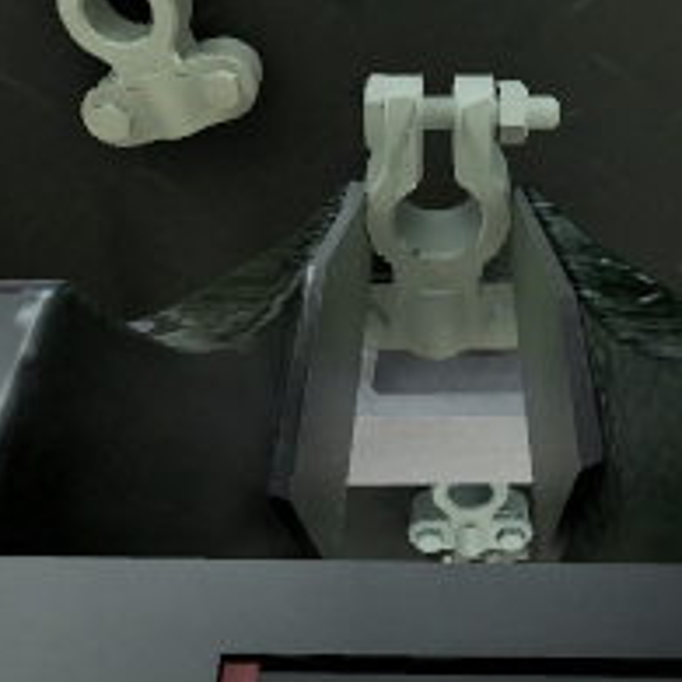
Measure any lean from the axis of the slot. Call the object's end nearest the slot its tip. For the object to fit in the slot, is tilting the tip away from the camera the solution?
Yes
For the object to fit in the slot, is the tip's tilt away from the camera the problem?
No
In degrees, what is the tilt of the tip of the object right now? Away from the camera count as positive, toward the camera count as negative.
-13.0°
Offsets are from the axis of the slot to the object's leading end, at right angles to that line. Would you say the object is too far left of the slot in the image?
Yes
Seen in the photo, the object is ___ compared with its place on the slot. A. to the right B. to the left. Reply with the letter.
B
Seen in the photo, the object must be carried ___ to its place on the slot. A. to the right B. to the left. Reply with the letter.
A
